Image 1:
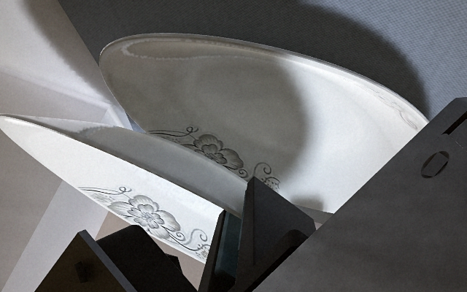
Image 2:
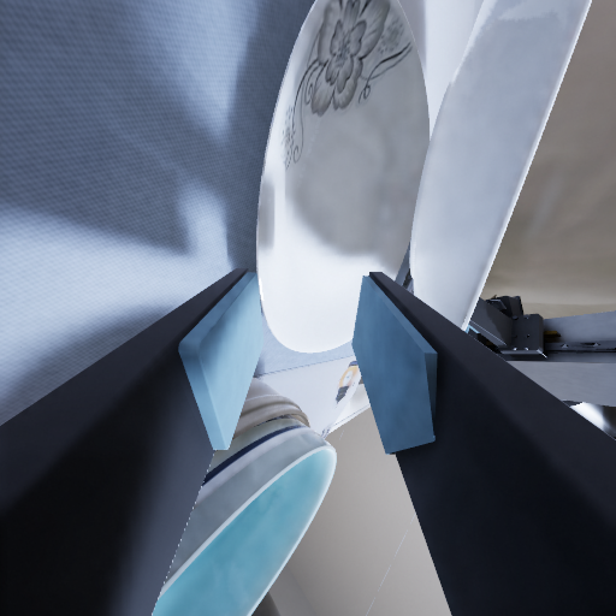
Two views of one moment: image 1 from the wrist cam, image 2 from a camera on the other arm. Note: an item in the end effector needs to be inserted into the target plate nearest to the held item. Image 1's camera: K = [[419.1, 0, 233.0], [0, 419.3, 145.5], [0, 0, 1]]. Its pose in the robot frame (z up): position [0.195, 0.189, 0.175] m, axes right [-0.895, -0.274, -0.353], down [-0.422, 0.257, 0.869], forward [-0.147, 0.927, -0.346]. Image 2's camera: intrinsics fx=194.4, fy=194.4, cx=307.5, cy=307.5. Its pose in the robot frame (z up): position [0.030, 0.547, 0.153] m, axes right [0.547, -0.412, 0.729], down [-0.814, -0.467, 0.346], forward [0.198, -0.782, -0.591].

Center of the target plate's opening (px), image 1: x=263, y=148
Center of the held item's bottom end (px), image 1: x=199, y=185
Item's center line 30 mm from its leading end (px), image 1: x=175, y=227
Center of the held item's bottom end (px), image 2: x=437, y=196
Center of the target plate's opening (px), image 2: x=371, y=232
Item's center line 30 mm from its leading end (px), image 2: x=497, y=192
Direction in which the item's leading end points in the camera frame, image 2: [-0.78, -0.26, 0.57]
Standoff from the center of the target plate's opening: 36.3 mm
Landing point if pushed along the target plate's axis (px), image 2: x=385, y=195
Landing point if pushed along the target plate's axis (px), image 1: x=220, y=135
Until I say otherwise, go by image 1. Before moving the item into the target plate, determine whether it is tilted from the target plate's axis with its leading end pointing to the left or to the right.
Right
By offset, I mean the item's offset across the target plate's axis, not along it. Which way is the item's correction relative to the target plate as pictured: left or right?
Right
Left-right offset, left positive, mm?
29.1 mm
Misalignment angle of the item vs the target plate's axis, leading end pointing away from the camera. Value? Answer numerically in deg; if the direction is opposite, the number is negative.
1
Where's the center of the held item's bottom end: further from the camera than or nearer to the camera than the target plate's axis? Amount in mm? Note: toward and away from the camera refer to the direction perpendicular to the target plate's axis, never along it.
Further, 6.3 mm
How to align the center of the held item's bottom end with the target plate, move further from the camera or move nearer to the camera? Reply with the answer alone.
Nearer
